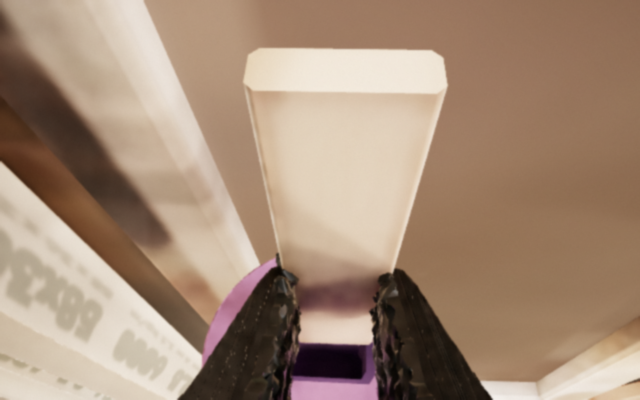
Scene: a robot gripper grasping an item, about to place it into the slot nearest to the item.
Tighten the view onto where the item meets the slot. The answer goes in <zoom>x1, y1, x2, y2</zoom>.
<zoom>230, 140, 490, 400</zoom>
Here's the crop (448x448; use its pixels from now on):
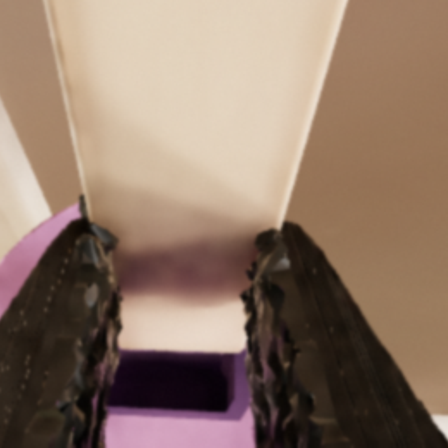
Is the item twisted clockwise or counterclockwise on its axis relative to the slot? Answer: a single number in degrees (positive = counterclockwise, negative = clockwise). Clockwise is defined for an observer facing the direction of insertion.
+1
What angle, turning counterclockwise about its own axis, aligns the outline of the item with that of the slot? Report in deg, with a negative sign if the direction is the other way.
-1
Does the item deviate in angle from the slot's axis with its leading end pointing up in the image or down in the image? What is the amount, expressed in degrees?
0 deg
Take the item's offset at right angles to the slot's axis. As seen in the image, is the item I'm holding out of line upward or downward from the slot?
upward
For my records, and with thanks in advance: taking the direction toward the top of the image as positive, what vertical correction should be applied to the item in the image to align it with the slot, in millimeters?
-2 mm
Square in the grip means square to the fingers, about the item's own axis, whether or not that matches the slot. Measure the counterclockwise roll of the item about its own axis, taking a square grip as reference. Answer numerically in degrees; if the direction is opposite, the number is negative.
-1
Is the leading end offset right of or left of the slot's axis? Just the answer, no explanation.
right
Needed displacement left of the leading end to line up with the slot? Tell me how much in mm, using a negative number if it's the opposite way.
+4
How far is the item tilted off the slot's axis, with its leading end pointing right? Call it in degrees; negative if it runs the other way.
-1
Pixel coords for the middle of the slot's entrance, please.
[154, 368]
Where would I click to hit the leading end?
[180, 330]
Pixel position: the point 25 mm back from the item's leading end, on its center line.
[183, 264]
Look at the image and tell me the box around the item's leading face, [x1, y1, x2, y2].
[114, 308, 246, 352]
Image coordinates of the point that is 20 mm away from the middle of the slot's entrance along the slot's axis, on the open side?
[149, 328]
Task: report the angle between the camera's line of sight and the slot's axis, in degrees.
14
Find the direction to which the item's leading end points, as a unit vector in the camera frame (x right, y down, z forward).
[0.02, 0.54, 0.84]
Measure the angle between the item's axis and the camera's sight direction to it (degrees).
16
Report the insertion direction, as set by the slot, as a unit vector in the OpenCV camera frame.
[0.03, 0.54, 0.84]
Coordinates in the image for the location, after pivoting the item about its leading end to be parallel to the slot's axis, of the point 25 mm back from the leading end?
[179, 264]
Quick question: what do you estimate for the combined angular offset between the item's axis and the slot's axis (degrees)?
1
